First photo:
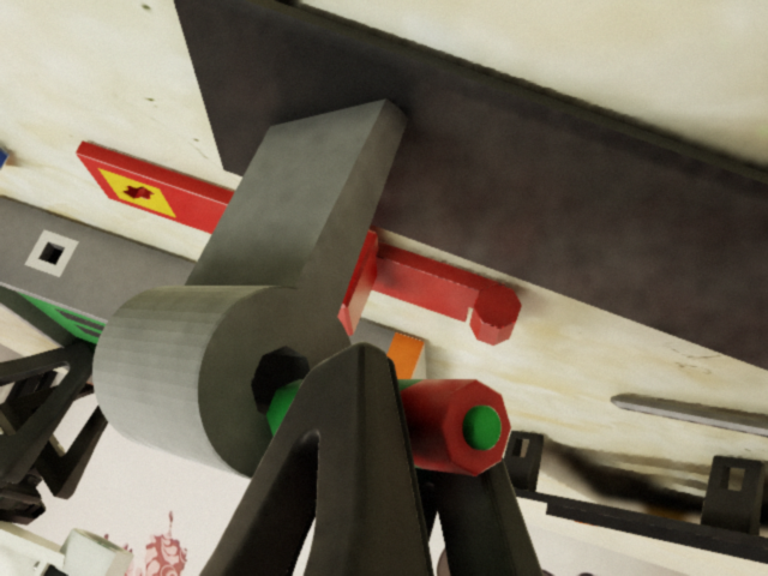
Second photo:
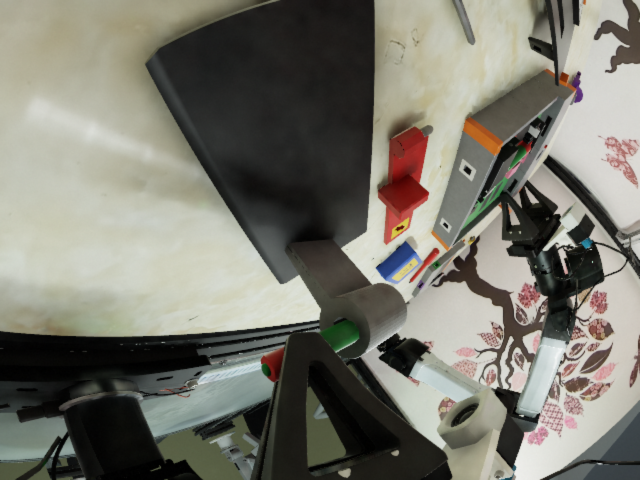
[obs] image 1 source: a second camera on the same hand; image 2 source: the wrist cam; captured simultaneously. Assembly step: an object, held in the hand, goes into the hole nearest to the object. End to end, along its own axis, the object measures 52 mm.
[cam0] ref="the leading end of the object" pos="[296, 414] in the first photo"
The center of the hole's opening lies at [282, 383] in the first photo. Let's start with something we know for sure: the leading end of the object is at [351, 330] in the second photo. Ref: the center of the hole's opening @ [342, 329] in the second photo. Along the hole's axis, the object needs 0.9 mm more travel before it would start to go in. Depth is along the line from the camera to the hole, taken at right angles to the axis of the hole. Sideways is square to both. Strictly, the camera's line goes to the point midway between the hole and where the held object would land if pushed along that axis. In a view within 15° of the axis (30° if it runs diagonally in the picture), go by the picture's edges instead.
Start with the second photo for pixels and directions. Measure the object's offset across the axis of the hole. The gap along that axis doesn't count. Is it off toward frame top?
No
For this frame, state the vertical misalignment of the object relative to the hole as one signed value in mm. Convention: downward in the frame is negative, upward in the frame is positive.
-2.8 mm
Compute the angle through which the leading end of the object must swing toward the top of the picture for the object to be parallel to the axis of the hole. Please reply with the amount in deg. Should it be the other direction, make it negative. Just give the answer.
0
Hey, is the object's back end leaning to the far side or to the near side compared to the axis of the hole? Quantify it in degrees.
9 degrees to the far side
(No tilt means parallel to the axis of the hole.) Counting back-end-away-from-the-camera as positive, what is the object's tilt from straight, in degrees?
9 degrees
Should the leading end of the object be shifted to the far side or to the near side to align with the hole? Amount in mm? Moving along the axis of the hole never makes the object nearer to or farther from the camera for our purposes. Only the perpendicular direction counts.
5.6 mm to the far side
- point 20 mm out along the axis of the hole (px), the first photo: [353, 394]
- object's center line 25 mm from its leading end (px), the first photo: [373, 420]
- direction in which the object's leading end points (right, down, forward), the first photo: [-0.57, 0.09, 0.81]
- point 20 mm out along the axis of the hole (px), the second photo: [317, 340]
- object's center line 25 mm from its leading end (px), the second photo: [313, 348]
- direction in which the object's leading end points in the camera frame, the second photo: [0.76, -0.14, 0.63]
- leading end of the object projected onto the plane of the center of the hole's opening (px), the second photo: [352, 330]
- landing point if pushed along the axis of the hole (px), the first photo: [293, 414]
